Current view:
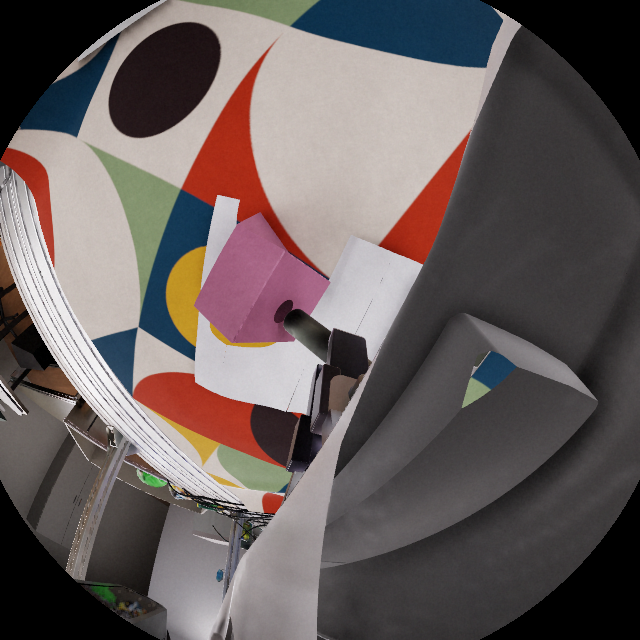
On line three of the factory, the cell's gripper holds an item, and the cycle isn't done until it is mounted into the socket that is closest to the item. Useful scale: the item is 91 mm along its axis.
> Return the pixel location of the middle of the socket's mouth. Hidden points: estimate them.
[283, 311]
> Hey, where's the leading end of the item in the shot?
[289, 316]
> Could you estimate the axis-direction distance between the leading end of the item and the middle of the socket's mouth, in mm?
4.2
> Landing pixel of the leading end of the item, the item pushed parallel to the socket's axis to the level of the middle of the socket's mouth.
[284, 312]
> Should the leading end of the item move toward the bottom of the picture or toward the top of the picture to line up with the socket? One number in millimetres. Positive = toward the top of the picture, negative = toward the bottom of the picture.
0.4
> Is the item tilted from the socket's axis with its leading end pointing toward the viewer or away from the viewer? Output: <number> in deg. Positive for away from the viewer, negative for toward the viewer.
9.2
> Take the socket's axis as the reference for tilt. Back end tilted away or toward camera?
toward
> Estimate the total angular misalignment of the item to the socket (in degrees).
9.5
